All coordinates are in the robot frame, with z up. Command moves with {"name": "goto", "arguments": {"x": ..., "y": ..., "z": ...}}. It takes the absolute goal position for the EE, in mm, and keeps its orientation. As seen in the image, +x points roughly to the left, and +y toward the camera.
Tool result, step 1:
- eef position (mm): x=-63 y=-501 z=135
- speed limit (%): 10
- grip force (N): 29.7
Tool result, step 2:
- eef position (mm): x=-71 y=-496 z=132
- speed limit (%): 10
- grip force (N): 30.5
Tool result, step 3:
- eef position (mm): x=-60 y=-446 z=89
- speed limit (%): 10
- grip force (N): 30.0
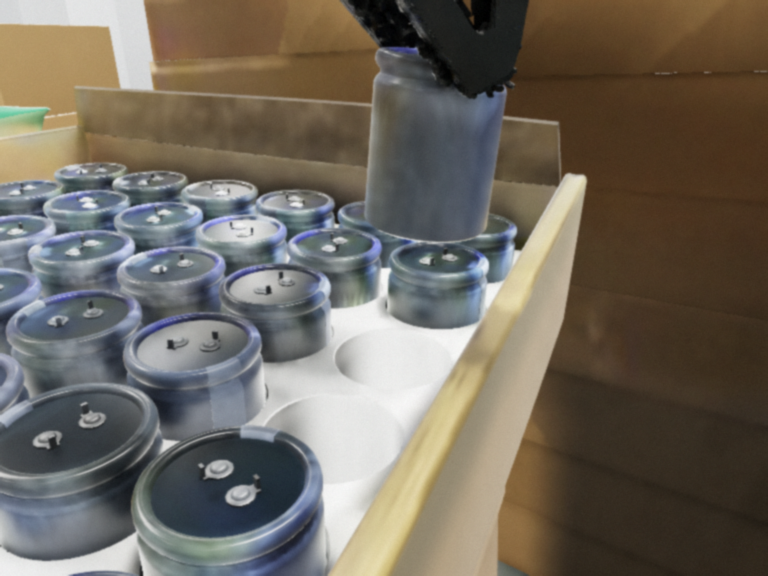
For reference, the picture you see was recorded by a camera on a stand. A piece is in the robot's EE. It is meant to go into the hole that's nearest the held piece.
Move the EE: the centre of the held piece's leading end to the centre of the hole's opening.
{"name": "goto", "arguments": {"x": -51, "y": -443, "z": 43}}
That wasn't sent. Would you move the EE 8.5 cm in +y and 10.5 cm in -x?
{"name": "goto", "arguments": {"x": -165, "y": -361, "z": 89}}
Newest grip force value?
30.0 N
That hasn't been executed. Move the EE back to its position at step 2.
{"name": "goto", "arguments": {"x": -71, "y": -496, "z": 132}}
